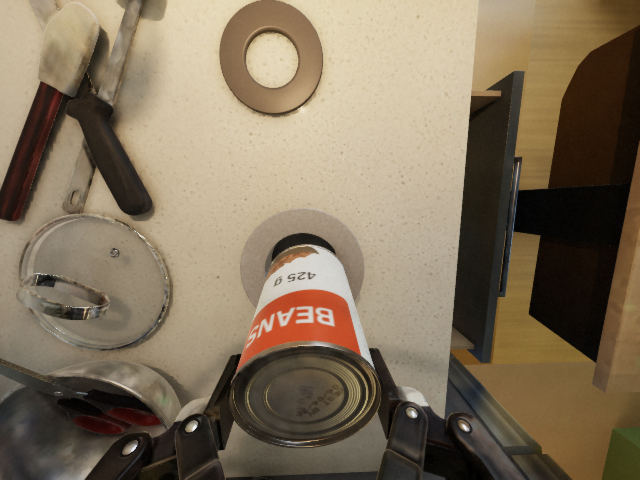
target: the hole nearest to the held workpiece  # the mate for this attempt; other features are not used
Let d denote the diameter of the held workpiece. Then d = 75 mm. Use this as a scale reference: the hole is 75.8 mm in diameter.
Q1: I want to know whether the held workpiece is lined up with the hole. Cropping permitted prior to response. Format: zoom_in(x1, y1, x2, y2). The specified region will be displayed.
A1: zoom_in(190, 150, 480, 440)
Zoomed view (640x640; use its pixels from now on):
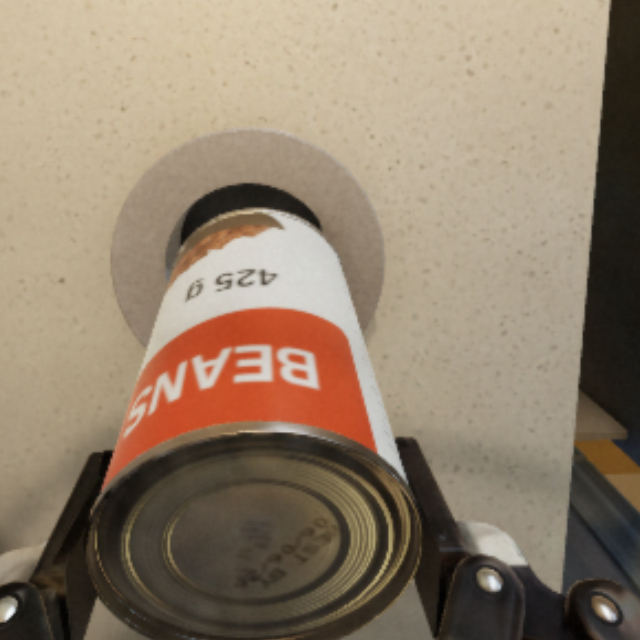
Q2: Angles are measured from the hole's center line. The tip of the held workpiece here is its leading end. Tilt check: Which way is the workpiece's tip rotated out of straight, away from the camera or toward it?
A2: The tip is rotated 13° toward the camera.
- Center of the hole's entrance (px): x=249, y=266
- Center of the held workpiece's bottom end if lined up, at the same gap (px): x=248, y=274
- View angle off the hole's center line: 16°
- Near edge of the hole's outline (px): x=257, y=183
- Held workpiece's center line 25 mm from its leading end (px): x=257, y=323
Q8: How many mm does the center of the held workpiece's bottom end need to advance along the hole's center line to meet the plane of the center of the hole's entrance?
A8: Unclear at this size: probably 0 to 19 mm. A closer look would settle it.
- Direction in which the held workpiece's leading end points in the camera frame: [-0.05, -0.37, 0.93]
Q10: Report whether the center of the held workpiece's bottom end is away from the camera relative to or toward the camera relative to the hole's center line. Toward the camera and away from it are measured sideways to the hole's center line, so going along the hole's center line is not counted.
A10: Away
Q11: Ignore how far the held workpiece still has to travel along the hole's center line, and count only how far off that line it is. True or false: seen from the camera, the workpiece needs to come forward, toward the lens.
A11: True
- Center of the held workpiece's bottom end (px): x=258, y=288
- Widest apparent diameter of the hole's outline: 168 px
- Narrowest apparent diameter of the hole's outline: 161 px
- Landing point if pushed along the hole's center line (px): x=258, y=279
